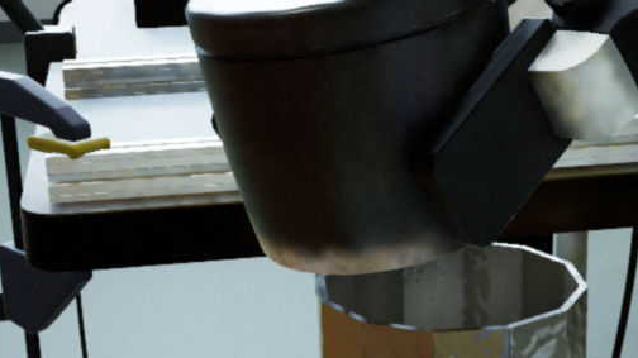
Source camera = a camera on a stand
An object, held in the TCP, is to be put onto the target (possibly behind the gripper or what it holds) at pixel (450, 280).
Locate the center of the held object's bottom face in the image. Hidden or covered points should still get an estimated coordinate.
[389, 220]
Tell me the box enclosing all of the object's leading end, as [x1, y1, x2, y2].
[261, 171, 519, 279]
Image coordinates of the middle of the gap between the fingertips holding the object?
[319, 195]
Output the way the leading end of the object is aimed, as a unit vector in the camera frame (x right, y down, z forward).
[0.19, 0.91, 0.37]
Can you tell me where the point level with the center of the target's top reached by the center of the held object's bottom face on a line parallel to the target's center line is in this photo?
[390, 253]
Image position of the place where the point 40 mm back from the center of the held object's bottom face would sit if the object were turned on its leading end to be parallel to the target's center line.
[387, 16]
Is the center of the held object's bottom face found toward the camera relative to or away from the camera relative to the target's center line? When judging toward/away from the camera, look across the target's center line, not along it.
away
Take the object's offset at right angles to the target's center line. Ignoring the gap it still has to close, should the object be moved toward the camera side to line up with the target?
Yes
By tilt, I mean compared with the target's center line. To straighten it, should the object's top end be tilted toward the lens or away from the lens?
Away from the lens, 4 degrees.
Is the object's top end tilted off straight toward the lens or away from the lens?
Toward the lens, 4 degrees.
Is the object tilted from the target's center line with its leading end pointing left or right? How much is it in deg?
right, 10°
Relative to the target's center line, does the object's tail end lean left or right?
left
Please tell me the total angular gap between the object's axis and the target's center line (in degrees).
11°
